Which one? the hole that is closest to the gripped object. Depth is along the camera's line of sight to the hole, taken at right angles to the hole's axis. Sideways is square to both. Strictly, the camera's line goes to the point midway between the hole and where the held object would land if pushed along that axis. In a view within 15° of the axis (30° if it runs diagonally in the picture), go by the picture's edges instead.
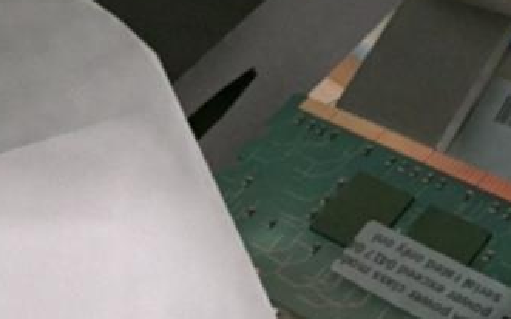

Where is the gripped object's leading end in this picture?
(230, 161)

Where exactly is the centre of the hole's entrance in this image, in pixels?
(185, 136)

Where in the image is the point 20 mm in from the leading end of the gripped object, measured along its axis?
(336, 214)

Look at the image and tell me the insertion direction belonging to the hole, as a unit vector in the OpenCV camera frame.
[-0.74, -0.27, 0.61]

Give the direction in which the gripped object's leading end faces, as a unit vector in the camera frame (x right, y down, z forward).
[-0.76, -0.30, 0.57]

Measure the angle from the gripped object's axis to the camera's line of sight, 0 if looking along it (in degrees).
52.3

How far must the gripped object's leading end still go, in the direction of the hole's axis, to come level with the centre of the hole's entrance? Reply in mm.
10.3 mm

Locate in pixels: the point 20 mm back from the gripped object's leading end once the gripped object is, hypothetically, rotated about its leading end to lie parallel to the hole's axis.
(333, 210)

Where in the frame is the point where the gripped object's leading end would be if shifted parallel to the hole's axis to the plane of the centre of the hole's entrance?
(184, 138)

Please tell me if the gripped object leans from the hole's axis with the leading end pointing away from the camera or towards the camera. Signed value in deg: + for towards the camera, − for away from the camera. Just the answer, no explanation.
2.9

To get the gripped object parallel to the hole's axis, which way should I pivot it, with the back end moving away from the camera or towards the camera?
Towards

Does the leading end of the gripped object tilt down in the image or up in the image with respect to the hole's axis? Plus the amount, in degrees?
0.8° up

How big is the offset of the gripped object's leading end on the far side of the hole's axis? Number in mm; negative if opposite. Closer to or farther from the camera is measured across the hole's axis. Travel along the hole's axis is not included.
0.0
